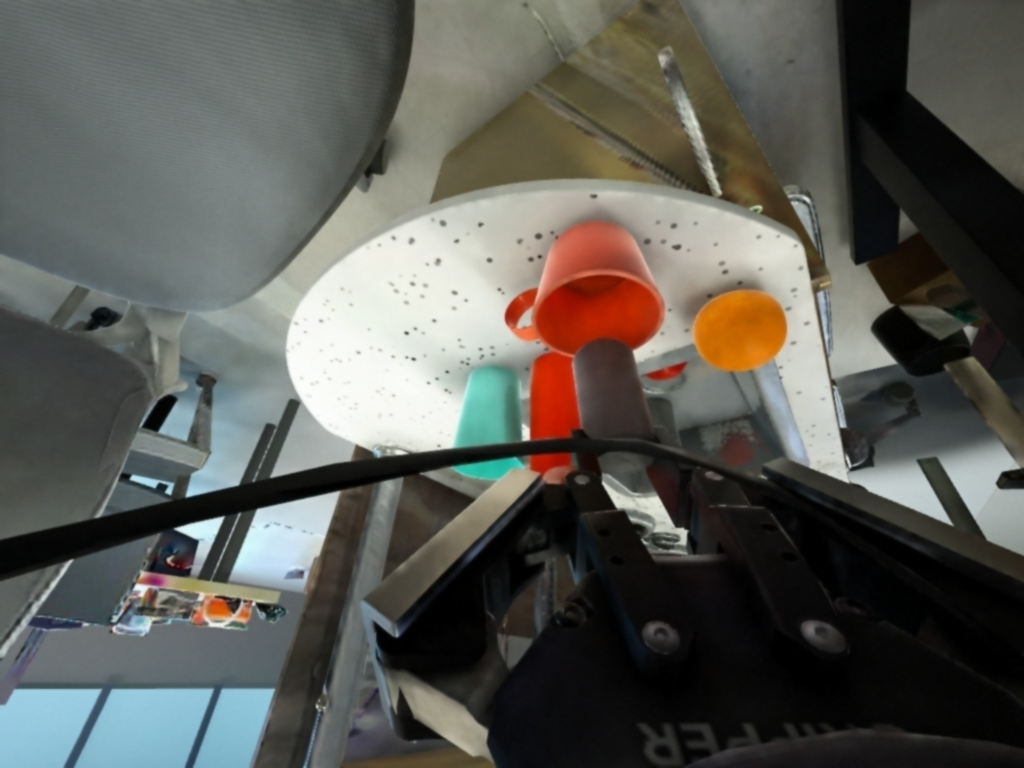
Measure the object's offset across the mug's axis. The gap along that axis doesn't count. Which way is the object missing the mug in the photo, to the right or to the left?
It's missing it to the right.
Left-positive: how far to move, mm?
1.2 mm
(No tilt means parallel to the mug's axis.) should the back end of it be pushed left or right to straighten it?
left
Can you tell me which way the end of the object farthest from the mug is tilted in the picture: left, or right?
Right
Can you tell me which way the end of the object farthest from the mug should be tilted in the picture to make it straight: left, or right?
Left
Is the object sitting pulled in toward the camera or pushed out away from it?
Pushed out away from the camera, 12.4 mm.
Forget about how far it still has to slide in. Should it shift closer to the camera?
Yes
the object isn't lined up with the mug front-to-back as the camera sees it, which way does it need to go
forward, toward the camera
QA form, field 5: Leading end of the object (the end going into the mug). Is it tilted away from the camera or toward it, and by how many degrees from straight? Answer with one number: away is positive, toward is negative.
3°
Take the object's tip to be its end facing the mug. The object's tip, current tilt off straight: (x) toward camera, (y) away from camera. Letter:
y
